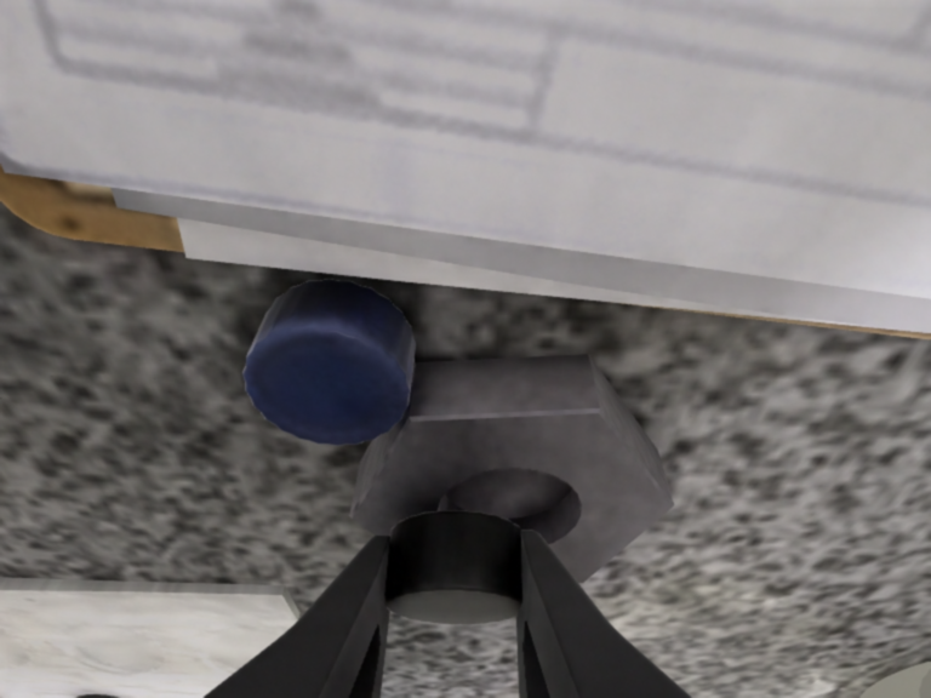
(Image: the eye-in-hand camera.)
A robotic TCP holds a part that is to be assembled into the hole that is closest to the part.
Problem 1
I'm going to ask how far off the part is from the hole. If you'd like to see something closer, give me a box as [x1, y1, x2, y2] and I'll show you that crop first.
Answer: [260, 218, 740, 698]
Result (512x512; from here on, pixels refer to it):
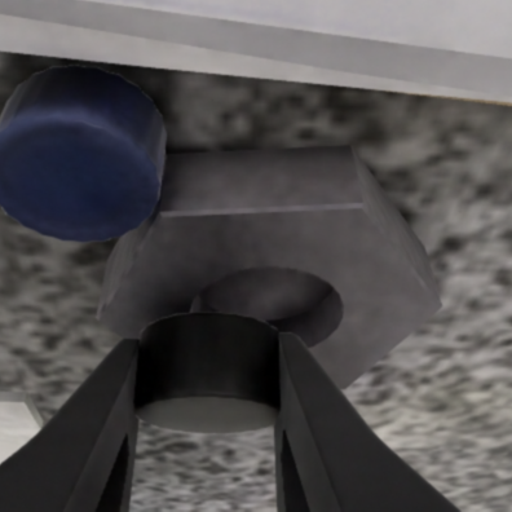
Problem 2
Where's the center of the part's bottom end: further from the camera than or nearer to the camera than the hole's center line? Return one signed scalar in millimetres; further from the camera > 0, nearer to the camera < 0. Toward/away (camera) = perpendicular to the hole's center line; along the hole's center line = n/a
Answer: 1
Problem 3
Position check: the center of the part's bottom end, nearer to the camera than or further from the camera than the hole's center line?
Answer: further
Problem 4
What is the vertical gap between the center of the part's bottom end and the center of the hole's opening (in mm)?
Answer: 4 mm
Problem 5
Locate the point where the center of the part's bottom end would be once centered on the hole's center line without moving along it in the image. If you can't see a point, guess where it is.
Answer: [267, 332]
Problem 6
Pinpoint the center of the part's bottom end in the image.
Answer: [211, 337]
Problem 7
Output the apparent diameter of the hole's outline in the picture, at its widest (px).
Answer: 154 px
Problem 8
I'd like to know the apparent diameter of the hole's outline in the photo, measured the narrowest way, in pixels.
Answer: 90 px
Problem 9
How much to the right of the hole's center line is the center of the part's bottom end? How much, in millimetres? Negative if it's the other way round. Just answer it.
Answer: -10
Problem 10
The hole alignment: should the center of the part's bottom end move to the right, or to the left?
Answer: right
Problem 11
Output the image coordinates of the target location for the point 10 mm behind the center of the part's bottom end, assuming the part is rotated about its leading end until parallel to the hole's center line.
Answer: [209, 391]
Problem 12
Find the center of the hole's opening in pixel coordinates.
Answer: [266, 315]
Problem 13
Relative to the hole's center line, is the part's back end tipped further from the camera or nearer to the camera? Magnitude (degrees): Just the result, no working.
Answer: further, 13.2 deg
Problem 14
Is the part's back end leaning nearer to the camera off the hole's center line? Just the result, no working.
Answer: no
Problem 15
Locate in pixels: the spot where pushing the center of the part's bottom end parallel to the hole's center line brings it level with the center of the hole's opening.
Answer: [211, 319]
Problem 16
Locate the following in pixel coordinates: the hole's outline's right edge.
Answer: [344, 314]
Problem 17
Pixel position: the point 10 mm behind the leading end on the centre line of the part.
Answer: [209, 397]
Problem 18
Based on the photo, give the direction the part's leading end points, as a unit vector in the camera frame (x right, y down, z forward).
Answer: [0.02, -0.80, 0.60]
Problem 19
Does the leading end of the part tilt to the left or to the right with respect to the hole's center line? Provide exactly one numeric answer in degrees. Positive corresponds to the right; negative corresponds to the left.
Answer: 0.7
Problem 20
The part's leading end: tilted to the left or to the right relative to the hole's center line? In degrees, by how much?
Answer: right, 0.7 deg
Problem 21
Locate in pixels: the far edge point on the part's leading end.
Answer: [213, 360]
